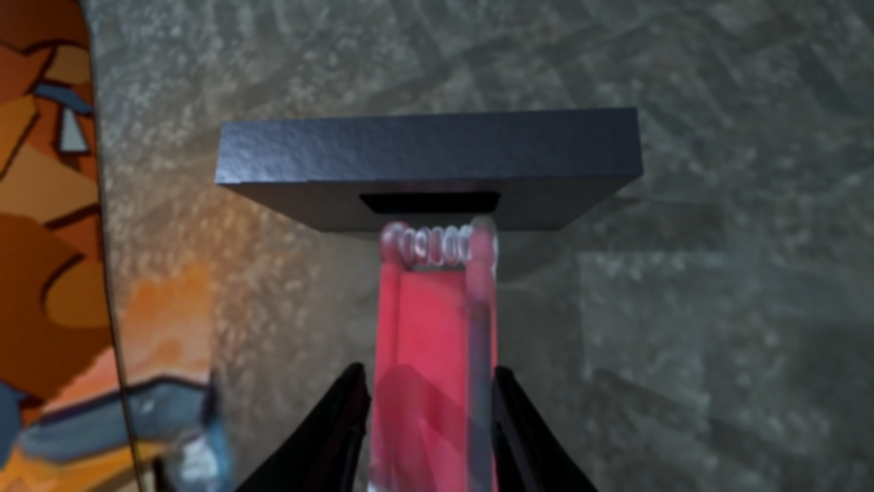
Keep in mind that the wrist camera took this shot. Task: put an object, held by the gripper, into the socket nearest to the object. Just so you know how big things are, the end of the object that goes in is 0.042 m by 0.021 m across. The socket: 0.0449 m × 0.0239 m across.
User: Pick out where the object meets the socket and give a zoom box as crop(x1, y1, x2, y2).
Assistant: crop(250, 32, 710, 492)
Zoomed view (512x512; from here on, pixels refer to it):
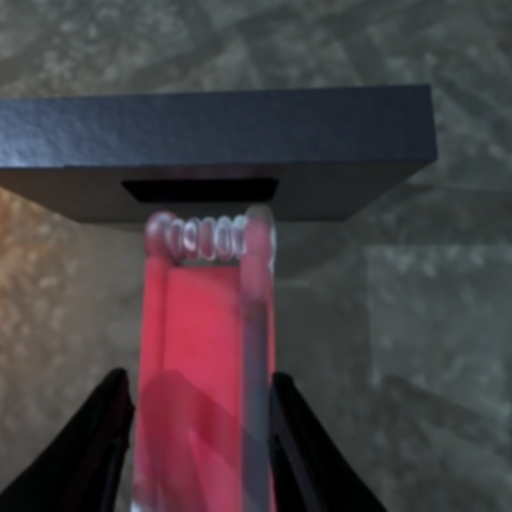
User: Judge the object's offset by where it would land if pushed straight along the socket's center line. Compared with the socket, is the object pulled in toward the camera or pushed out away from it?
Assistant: Pushed out
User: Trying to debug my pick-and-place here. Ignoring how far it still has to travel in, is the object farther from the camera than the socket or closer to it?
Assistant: Farther
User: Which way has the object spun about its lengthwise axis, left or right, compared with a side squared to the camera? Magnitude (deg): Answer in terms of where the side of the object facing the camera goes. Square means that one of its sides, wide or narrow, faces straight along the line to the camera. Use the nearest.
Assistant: left, 18°
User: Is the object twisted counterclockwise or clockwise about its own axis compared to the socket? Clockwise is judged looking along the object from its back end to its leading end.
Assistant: counterclockwise
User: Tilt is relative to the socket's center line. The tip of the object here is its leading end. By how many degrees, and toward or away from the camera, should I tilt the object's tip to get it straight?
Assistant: 2 degrees, toward the camera.
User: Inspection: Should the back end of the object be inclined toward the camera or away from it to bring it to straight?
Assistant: The back end should be inclined 2° away from the camera.
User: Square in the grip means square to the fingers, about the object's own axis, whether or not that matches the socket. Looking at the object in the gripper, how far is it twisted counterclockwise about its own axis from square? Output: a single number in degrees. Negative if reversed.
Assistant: +18
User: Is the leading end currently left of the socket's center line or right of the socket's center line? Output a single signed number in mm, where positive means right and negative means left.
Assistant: +3
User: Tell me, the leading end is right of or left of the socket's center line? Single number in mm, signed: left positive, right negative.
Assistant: -3
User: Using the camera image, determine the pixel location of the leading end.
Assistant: (211, 209)
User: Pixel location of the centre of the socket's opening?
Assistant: (201, 192)
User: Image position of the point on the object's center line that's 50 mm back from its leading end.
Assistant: (207, 360)
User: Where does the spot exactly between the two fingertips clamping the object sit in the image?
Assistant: (199, 385)
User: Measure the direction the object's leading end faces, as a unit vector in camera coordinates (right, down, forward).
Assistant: [0.02, -0.98, 0.19]
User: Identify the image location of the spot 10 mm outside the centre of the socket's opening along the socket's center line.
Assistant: (201, 224)
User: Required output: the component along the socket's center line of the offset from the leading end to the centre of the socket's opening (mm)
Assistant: 2 mm
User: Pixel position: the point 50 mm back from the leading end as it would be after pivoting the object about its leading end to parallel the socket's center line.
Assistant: (210, 359)
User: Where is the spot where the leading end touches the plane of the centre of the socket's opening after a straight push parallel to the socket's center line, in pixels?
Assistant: (211, 204)
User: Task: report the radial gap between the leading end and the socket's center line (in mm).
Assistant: 15 mm
